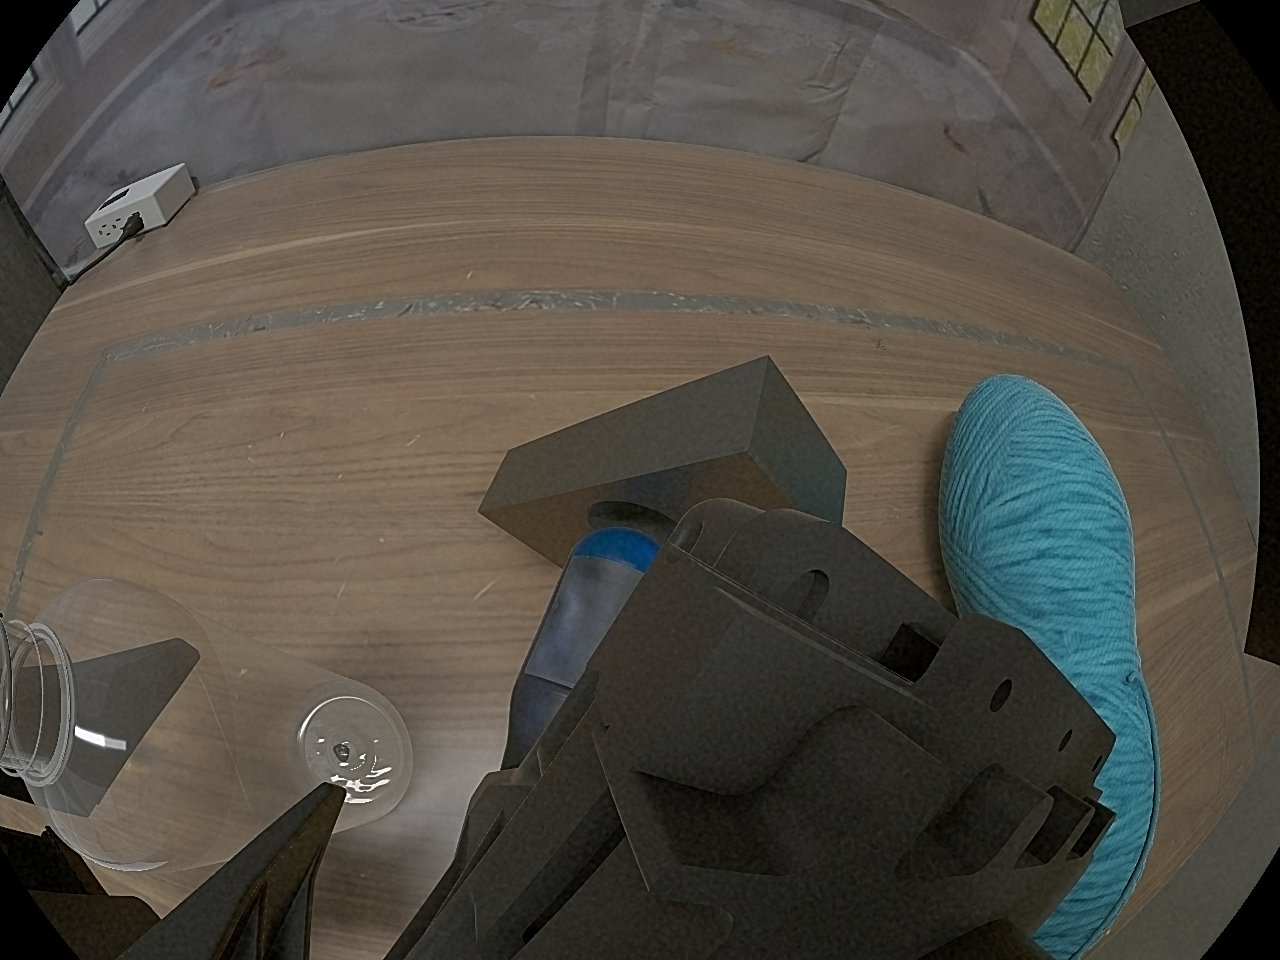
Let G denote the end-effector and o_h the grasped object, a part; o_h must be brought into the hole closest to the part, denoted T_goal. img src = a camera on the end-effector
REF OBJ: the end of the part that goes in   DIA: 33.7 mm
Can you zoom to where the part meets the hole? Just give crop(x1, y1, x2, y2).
crop(520, 460, 730, 670)
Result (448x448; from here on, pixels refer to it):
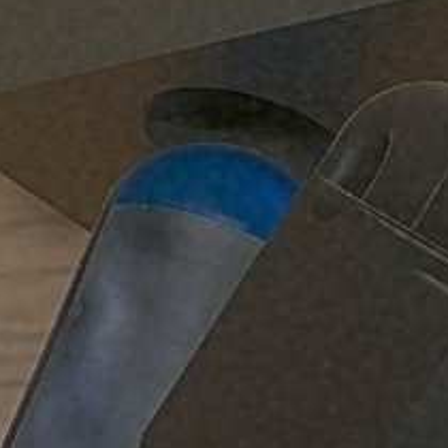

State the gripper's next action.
It's lined up and straight, so guide it straight in.
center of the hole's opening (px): (252, 151)
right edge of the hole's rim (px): (364, 189)
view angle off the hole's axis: 65.6°
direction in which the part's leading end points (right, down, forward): [0.31, -0.81, 0.50]
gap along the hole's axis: 2.1 mm
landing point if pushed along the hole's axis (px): (250, 152)
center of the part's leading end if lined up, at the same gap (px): (247, 163)
